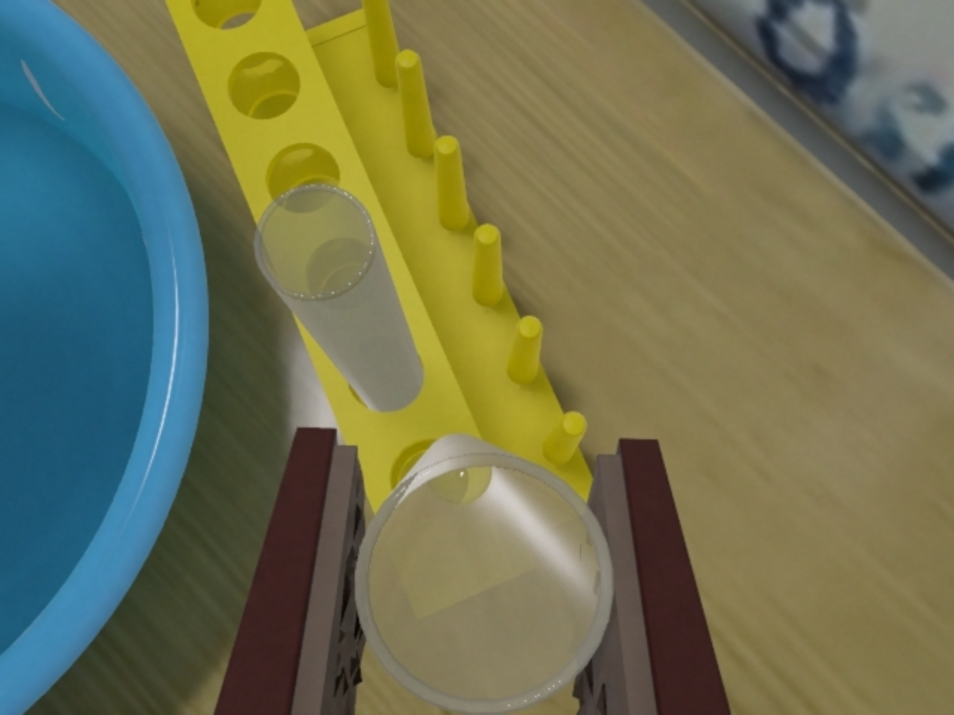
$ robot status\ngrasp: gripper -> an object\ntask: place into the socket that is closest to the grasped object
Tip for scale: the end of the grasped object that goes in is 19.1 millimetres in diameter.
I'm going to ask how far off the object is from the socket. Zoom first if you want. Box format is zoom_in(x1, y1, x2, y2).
zoom_in(350, 340, 580, 570)
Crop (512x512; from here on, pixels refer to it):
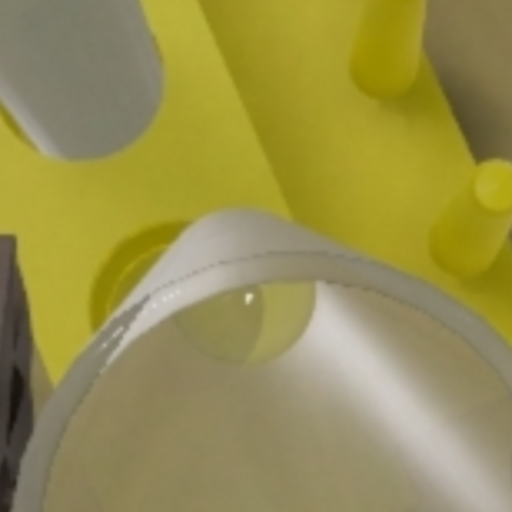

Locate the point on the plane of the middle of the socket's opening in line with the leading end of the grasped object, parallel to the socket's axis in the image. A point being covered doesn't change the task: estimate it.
(241, 288)

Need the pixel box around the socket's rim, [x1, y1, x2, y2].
[88, 220, 263, 395]

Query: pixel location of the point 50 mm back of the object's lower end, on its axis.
(246, 308)

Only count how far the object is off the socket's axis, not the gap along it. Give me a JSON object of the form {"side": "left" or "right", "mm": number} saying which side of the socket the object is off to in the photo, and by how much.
{"side": "right", "mm": 8.1}

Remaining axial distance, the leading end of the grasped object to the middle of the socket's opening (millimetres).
Can't tell exactly from nearly end-on: about 0 to 15 mm. A look from the side would help.

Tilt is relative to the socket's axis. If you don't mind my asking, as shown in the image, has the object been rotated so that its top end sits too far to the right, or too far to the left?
Its top end sits 2° too far to the right.

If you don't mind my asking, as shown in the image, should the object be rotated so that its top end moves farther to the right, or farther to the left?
Its top end should move 2° farther to the left.

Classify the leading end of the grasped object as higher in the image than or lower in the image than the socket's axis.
higher

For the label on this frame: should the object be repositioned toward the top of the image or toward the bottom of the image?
Bottom

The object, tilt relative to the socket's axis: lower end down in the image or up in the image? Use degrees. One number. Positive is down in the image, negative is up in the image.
-8

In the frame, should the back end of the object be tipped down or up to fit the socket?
up

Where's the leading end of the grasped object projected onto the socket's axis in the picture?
(175, 305)

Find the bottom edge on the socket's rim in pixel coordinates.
(175, 396)

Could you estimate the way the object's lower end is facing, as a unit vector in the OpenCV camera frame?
[-0.03, 0.07, 1.00]

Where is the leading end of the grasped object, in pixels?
(241, 286)

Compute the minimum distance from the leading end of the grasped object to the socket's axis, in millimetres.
8.4 mm
